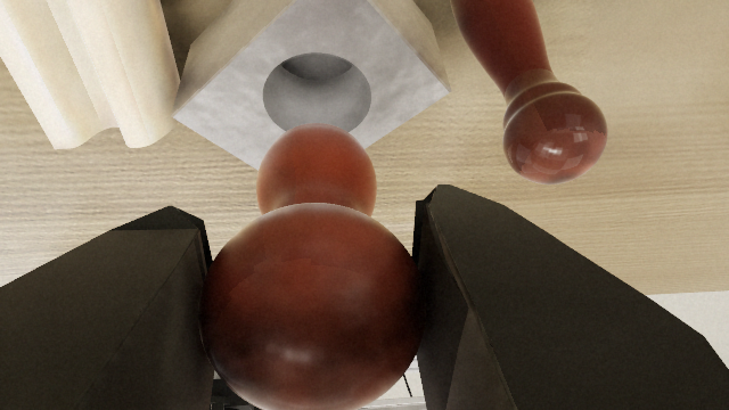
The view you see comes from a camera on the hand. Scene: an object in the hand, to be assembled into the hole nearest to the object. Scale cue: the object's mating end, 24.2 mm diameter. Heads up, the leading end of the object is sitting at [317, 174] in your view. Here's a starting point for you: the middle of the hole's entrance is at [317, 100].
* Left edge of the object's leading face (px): [262, 174]
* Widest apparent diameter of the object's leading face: 108 px
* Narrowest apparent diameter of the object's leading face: 100 px
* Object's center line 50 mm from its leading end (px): [315, 326]
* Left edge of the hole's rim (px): [262, 99]
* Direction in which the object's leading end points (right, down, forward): [-0.08, -0.43, 0.90]
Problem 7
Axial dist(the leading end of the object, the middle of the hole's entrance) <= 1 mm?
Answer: No
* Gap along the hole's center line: 25 mm
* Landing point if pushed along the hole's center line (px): [316, 99]
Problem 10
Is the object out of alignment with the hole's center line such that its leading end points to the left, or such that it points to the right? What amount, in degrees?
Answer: Right, 1 degree
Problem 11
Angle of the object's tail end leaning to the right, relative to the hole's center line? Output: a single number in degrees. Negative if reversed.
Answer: -1
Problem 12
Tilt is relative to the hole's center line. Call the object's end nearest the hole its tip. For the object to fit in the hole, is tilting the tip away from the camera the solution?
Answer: No
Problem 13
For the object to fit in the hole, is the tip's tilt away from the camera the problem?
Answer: Yes
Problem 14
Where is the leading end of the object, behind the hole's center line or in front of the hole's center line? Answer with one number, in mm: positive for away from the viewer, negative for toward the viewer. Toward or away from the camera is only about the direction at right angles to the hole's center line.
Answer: 0
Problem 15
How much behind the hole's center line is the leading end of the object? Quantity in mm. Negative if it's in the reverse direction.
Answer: 0
